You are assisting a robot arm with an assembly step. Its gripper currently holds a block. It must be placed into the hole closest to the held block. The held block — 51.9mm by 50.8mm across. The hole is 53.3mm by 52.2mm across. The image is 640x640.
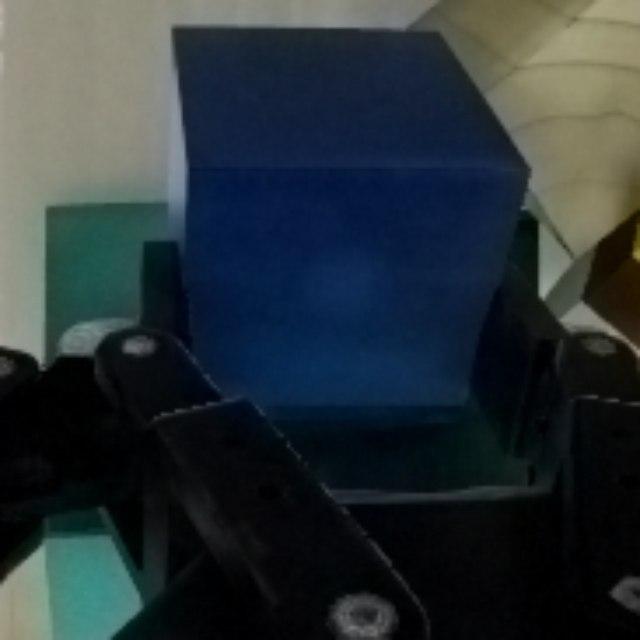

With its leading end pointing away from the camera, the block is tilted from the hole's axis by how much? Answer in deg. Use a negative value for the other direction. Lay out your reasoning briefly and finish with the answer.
Leading end at (304, 325)
50 mm back along its center line: (333, 98)
If it were straight, that would be at (326, 81)
The difference has a component of 13.0 px towards the camera
At about 1.85 px/mm, that's 13.0 / 1.85 = 7.0 mm
Its tail end leans asin(7.0 / 50) = 8° that way, so its leading end points away from the camera
Answer: 8

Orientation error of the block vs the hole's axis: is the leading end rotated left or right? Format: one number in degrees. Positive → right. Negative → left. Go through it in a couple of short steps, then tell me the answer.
Leading end at (304, 325)
50 mm back along its center line: (333, 98)
If it were straight, that would be at (326, 81)
The difference has a component of 8.4 px right
At about 5.87 px/mm, that's 8.4 / 5.87 = 1.4 mm
Its tail end leans asin(1.4 / 50) = 2° that way, so its leading end points left
Answer: -2

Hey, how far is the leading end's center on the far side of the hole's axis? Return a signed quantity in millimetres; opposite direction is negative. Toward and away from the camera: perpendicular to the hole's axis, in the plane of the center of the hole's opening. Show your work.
Leading end at (304, 325), hole at (300, 350)
Gap along the axis ≈ 6.3 mm
Pushed straight in, it lands at (301, 351)
Its miss has a component of 1.1 px towards the camera
Scale that way ≈ 2.81 px/mm
Offset = 1.1 / 2.81 = 0.4 mm
Answer: -0.4

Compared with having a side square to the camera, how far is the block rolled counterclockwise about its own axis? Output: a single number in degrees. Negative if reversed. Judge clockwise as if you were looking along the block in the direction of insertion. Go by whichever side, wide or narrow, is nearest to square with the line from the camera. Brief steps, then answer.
Across its leading end, its midline runs from (172, 327) to (430, 322)
Square to the camera, that would run from (174, 307) to (434, 343)
So it's rolled about 14° counterclockwise
Answer: 14

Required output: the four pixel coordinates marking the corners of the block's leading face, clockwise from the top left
(167, 249), (401, 246), (462, 414), (177, 424)

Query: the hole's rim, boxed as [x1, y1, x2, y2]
[156, 279, 469, 443]

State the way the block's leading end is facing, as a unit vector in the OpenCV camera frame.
[0.01, 0.81, 0.58]

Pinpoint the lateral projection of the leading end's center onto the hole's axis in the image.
(303, 324)

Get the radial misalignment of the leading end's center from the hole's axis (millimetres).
0.4
